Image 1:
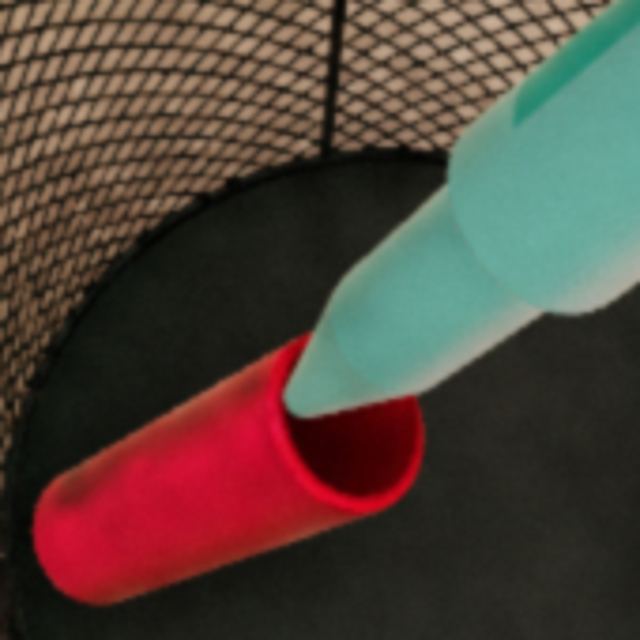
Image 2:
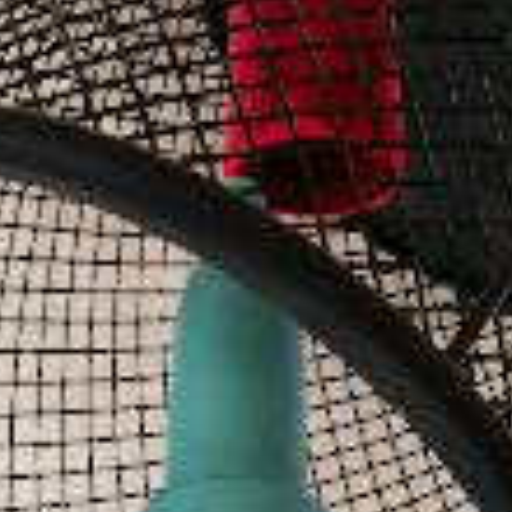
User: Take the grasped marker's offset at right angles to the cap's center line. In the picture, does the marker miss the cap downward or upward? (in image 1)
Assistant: It misses upward in the picture.

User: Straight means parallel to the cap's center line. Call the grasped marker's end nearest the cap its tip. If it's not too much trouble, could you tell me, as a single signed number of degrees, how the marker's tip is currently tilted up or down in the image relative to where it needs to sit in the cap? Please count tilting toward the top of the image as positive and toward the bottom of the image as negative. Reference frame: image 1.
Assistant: -8°

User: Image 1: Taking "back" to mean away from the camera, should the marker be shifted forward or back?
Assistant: back

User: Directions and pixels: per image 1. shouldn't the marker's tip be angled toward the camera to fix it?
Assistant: yes
